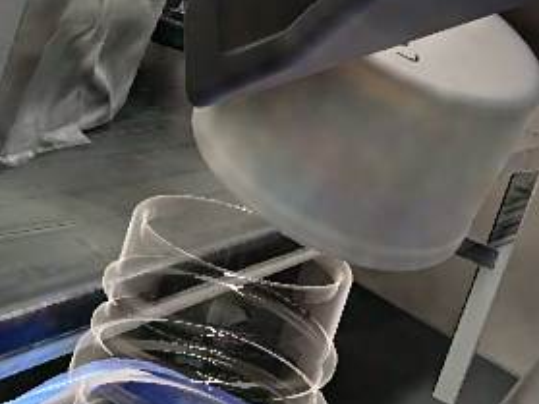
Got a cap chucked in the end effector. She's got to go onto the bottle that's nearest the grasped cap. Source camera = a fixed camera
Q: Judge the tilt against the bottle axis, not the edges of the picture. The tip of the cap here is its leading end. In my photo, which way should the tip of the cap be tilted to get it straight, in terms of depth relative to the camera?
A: Toward the camera

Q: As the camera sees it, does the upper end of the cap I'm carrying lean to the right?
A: Yes

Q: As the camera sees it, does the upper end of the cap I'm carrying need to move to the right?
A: No

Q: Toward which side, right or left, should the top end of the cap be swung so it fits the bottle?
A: left

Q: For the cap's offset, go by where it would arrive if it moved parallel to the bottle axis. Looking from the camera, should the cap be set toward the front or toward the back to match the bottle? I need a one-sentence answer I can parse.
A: It should be set toward the back.

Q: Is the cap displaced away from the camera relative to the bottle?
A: No

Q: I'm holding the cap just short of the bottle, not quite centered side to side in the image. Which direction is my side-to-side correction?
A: Leftward.
